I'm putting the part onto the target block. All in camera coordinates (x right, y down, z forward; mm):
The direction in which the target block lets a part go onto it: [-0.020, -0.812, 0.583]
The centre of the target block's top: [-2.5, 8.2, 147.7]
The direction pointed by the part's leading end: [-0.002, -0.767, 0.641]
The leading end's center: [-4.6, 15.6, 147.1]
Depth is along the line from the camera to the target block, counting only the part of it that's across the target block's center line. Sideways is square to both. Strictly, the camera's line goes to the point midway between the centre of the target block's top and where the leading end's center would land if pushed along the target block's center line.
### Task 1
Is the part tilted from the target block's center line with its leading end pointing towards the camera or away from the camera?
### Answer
Away
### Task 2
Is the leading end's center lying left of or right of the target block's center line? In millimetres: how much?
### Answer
2.1 mm left
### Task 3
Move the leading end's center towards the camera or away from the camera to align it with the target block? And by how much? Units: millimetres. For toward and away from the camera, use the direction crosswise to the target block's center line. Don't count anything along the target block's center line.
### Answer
3.9 mm towards
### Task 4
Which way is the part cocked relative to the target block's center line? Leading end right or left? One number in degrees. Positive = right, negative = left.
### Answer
1
